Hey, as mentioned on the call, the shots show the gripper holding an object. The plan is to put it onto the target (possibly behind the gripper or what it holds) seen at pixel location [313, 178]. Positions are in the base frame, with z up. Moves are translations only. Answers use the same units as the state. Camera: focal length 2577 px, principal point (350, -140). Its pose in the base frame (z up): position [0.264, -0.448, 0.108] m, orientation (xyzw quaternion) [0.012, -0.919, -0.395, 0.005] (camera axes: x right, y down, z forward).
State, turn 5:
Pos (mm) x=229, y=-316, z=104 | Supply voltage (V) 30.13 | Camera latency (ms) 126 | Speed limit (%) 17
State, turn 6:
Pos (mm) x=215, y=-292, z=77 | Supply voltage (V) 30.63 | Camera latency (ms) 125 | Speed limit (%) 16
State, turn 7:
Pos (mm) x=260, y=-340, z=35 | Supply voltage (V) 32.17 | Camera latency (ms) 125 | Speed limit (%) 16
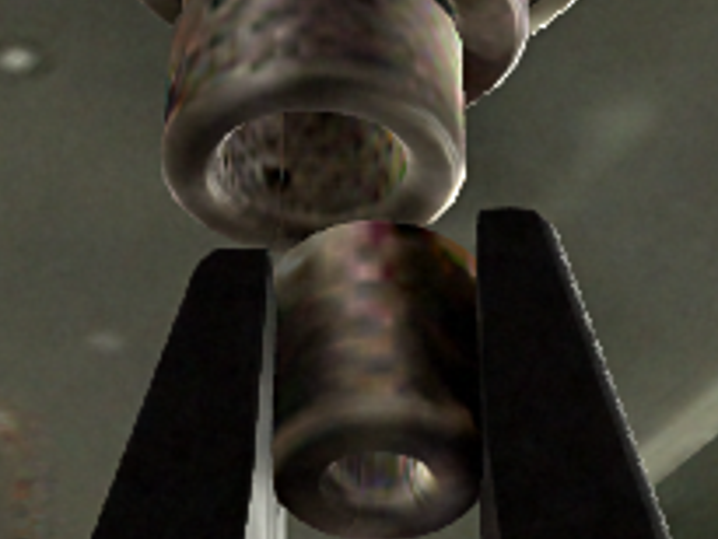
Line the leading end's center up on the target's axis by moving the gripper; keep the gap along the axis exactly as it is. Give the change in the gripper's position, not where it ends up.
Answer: x=3, y=-2, z=0
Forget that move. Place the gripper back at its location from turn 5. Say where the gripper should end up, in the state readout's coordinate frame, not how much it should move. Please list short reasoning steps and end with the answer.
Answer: Now at x=260, y=-340, z=35
Move by x=-31, y=24, z=69
x: 260 - 31 = 229
y: -340 + 24 = -316
z: 35 + 69 = 104
Answer: x=229, y=-316, z=104
